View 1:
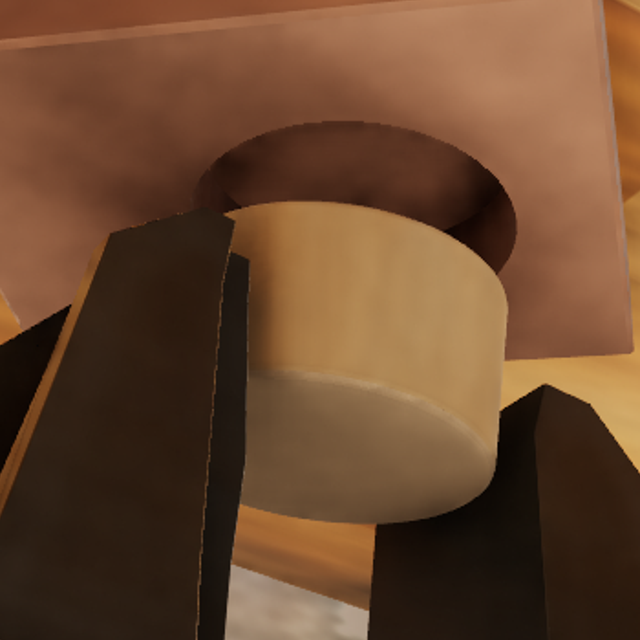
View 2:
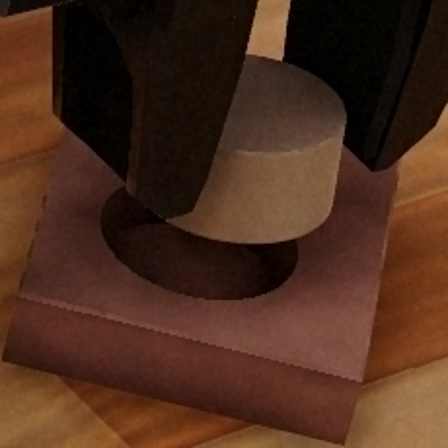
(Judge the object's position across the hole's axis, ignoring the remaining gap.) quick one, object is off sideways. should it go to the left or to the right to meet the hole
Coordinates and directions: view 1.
to the right

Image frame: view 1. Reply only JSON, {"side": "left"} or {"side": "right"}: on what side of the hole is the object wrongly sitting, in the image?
{"side": "left"}

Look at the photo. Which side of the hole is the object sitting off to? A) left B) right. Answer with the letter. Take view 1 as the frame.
A

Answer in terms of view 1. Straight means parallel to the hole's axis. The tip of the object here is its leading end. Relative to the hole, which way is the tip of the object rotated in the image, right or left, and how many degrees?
Right, 4 degrees

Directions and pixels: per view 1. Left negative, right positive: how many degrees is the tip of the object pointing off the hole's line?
4°

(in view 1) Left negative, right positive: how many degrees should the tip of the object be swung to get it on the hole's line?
-4°

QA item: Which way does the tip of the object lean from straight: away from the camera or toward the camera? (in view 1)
The tip leans 6° toward the camera.

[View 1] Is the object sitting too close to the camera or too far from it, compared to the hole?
Too close
